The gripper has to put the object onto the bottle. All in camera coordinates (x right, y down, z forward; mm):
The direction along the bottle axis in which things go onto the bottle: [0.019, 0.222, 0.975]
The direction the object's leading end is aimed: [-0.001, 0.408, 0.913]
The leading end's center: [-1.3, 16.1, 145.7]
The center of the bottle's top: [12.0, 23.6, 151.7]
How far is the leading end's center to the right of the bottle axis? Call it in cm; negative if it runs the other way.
-1.3
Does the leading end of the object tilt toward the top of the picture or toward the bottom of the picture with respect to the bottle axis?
down
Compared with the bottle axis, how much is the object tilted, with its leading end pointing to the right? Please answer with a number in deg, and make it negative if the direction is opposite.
-1
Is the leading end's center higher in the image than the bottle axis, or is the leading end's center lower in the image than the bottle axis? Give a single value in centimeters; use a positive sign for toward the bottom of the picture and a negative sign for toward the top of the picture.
-0.6
